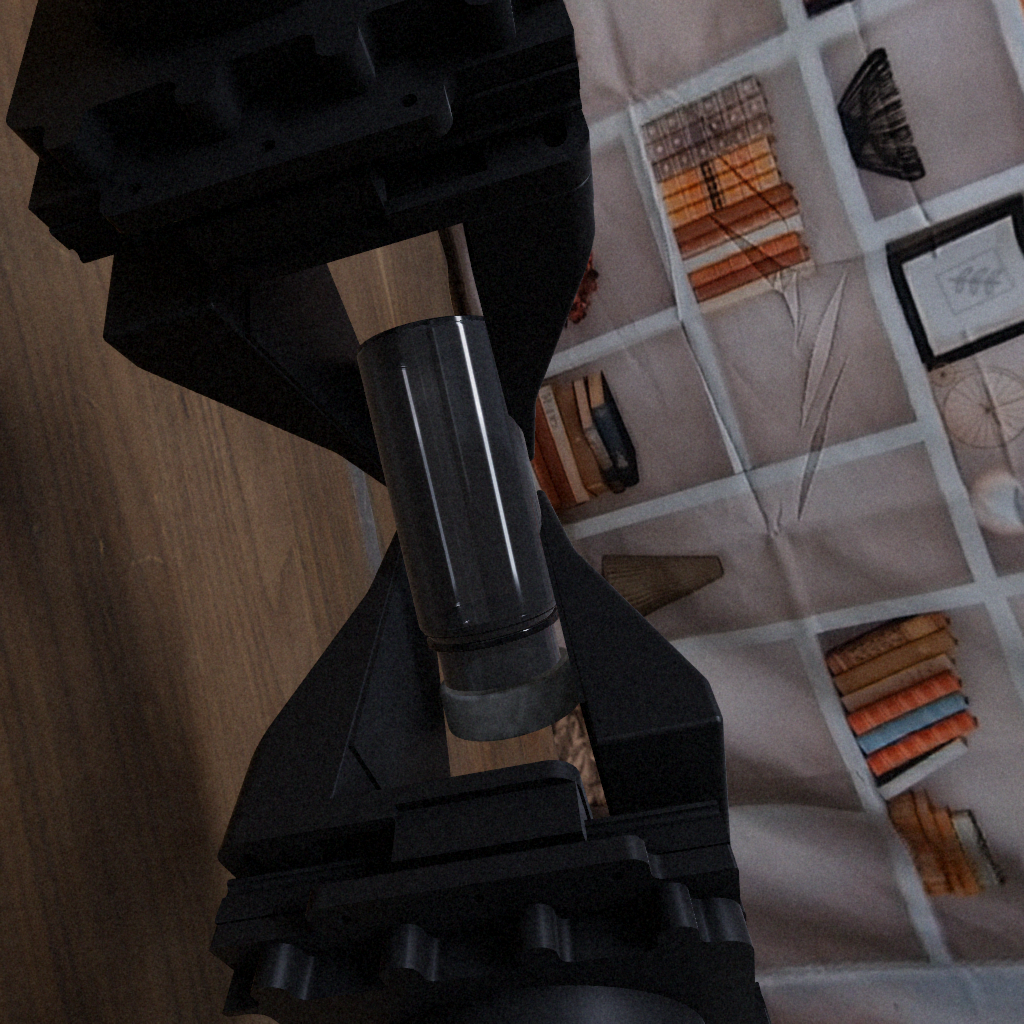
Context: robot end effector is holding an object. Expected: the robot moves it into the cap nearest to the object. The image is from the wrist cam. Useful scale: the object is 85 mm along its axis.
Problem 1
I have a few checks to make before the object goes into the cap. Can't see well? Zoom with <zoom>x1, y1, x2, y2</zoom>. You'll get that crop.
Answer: <zoom>210, 250, 770, 810</zoom>
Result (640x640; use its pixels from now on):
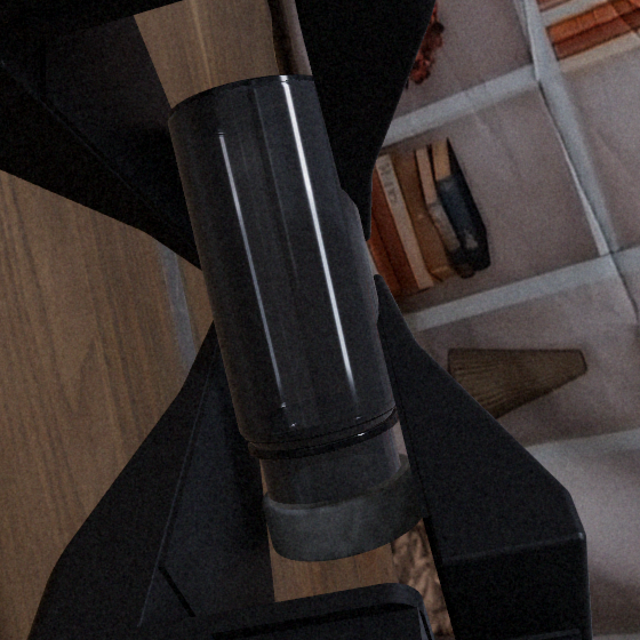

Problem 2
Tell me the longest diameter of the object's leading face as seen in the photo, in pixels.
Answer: 135 px

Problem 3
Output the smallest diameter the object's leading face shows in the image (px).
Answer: 39 px

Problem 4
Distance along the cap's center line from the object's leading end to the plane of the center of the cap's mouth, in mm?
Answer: 1.1 mm

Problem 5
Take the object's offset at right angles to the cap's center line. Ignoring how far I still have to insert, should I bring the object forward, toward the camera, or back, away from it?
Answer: I should bring it back.

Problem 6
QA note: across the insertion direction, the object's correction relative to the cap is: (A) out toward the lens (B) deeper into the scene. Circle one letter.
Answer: B

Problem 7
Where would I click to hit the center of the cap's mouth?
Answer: (337, 478)

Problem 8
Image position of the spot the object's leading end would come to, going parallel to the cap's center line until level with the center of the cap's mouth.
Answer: (335, 481)

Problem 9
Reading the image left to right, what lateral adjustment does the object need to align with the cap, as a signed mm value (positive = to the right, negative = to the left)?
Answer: +0.6 mm

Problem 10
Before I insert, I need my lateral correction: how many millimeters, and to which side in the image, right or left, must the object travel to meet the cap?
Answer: 0.6 mm, right

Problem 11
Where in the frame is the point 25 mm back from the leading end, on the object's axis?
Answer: (310, 368)

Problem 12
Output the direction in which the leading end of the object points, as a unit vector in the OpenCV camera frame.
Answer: [0.22, 0.98, 0.04]

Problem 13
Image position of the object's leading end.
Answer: (334, 477)

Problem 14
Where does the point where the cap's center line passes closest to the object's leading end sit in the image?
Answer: (336, 474)

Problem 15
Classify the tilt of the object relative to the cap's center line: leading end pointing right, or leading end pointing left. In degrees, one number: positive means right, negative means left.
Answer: -1.2

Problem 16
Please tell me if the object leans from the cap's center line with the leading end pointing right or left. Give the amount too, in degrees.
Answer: left, 1.2°
